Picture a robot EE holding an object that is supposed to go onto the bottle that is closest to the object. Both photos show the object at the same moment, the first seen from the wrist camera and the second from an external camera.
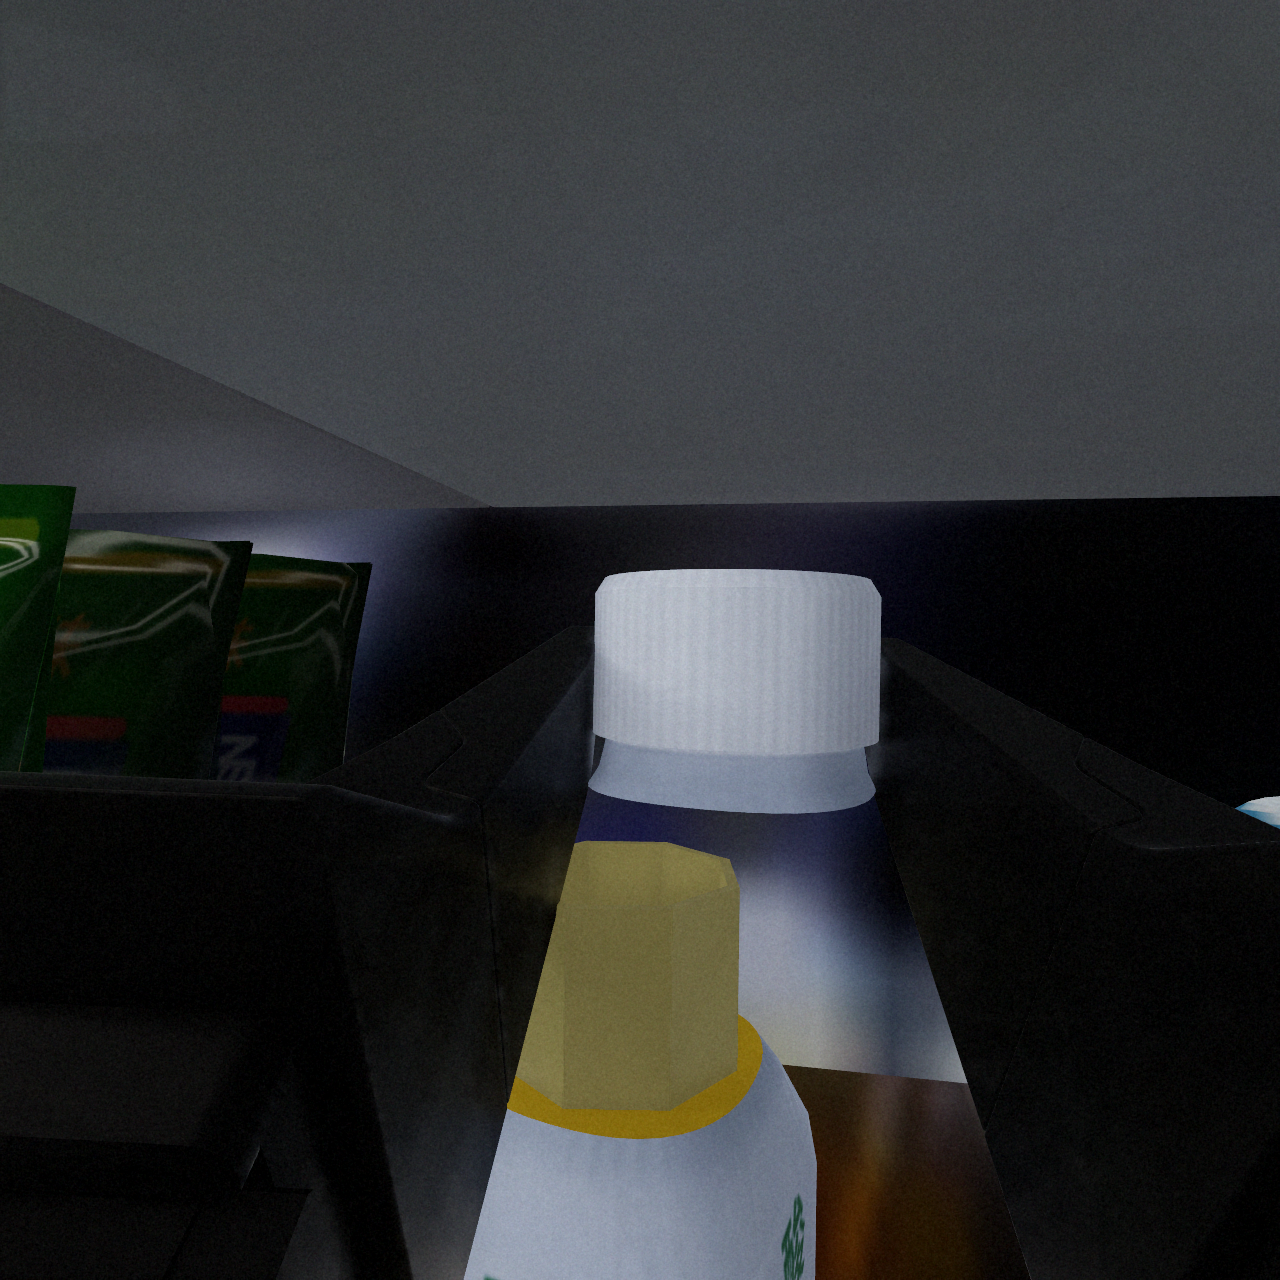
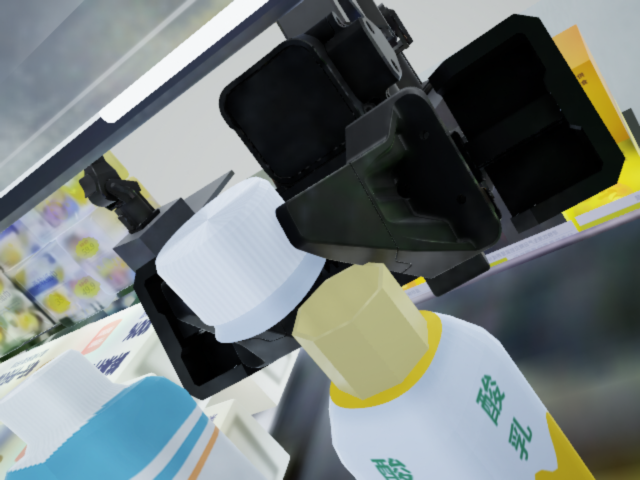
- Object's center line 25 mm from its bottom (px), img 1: (735, 591)
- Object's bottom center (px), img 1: (731, 782)
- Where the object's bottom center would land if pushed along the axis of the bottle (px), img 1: (730, 870)
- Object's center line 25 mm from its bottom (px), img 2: (211, 223)
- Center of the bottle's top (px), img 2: (337, 299)
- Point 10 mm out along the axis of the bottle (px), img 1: (624, 794)
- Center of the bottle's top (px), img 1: (623, 870)
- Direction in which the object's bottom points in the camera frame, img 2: [0.59, 0.73, 0.34]
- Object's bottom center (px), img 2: (270, 292)
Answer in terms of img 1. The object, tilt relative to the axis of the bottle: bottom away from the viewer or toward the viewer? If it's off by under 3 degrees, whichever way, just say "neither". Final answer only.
neither
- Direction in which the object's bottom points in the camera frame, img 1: [-0.02, 1.00, 0.00]
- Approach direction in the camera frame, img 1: [-0.01, 1.00, 0.01]
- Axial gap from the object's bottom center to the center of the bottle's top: 11.7 mm
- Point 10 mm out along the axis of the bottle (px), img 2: (315, 272)
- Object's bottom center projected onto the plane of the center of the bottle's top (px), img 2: (296, 322)
